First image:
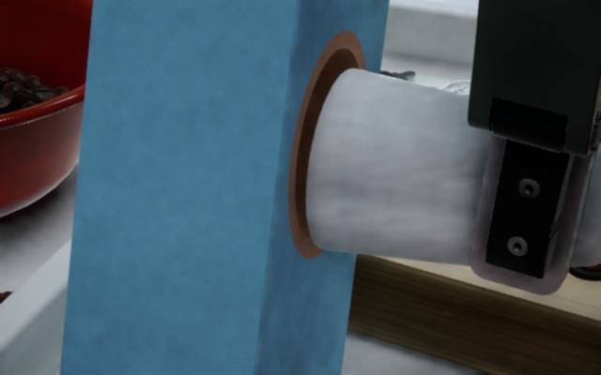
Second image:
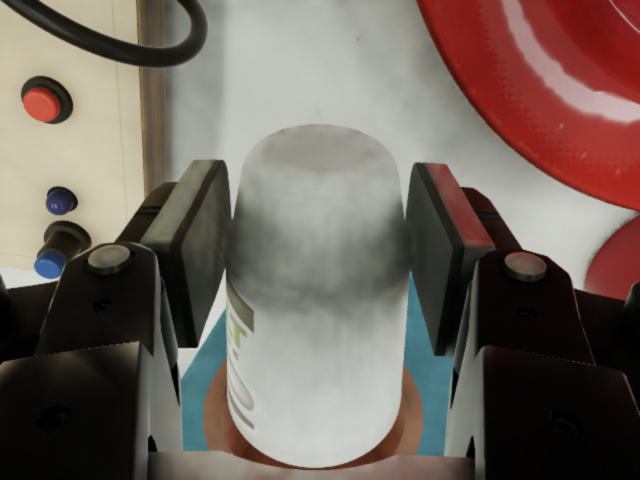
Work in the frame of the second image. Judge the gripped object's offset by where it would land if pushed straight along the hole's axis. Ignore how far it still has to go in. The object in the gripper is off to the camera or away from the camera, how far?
Away from the camera, 3 mm.

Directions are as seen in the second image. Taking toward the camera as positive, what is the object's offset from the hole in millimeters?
-3 mm
